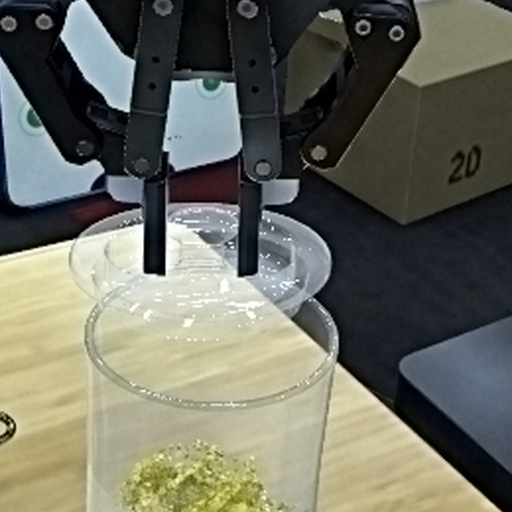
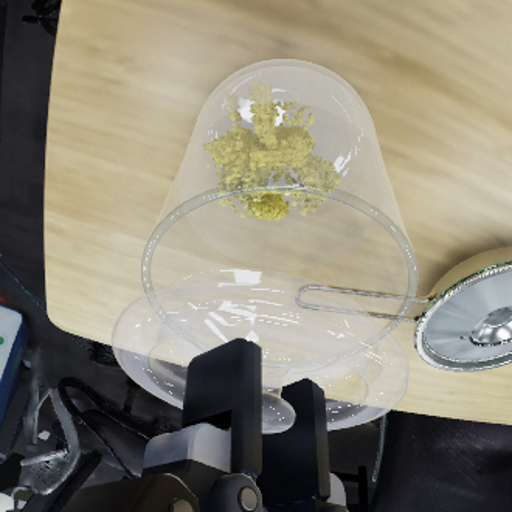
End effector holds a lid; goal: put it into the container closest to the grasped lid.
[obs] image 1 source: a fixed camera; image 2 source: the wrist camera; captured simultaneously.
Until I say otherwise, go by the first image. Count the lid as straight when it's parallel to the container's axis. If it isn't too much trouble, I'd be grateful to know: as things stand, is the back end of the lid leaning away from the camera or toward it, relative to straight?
Away
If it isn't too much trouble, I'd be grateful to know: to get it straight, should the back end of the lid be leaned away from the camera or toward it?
Toward
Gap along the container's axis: 8 mm
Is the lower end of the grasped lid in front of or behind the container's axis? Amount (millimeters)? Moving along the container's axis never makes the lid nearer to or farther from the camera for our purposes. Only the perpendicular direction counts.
9 mm behind
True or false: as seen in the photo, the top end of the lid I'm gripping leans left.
True
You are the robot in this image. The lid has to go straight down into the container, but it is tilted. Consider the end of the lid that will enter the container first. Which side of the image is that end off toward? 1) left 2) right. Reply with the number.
2
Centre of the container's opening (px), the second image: (278, 297)
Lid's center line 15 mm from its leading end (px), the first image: (201, 255)
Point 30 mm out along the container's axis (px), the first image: (217, 253)
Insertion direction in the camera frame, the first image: [-0.10, 0.91, 0.41]
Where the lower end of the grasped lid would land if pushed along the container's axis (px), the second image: (265, 315)
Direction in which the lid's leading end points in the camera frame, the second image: [0.14, -0.76, 0.64]
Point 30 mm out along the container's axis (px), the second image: (274, 383)
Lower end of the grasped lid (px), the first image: (200, 296)
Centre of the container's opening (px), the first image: (213, 330)
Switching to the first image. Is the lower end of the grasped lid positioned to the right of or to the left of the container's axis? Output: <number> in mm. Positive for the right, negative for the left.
-5
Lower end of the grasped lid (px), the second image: (264, 335)
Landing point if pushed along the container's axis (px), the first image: (199, 315)
